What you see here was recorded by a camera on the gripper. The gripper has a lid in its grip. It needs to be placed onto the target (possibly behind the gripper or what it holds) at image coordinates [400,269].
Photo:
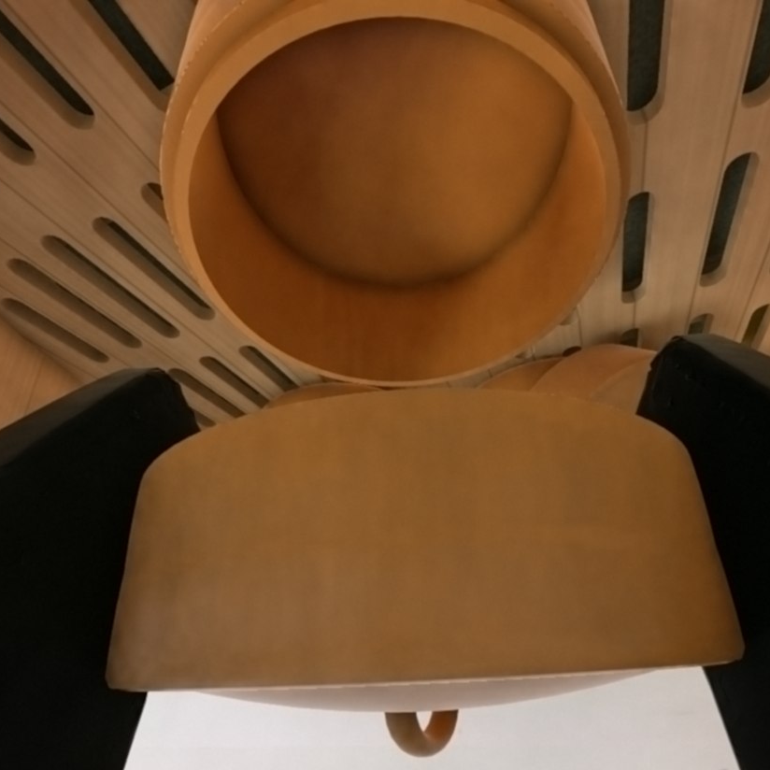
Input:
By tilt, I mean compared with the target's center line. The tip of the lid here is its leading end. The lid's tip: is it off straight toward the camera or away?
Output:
Toward, by 2°.
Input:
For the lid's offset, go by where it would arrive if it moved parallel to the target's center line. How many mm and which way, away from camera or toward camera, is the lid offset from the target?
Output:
7.4 mm away from the camera.
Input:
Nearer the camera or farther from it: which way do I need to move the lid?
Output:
Nearer the camera.
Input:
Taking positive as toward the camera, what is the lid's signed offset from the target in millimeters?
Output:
-7.4 mm
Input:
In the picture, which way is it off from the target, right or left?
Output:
right
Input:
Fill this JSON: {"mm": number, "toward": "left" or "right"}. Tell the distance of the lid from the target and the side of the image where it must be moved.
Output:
{"mm": 0.9, "toward": "left"}
